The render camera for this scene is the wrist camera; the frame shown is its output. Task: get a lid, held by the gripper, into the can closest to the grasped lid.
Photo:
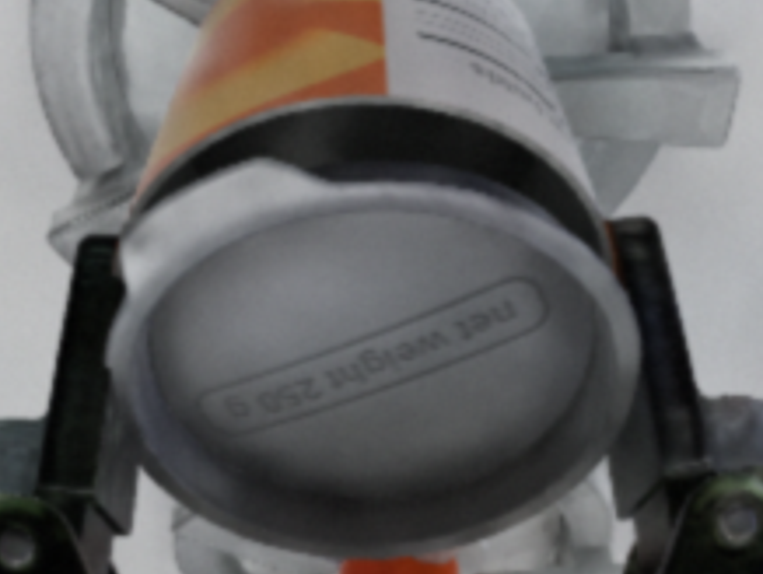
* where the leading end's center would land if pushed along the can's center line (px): (372, 347)
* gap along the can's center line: 1.9 mm
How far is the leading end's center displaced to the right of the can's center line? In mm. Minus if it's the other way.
+1.1
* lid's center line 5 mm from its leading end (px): (373, 383)
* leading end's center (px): (372, 357)
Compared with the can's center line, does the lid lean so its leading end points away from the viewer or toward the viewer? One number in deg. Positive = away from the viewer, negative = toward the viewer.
+2
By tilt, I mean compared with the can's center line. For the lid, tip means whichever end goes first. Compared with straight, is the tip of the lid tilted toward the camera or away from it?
The tip is tilted 2° away from the camera.
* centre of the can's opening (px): (363, 313)
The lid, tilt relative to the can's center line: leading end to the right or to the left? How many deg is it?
left, 1°
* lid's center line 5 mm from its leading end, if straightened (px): (372, 384)
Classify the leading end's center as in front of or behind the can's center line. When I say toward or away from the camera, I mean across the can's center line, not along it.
behind
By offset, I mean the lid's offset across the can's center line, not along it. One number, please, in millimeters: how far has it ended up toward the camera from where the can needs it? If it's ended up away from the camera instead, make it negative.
-6.2 mm
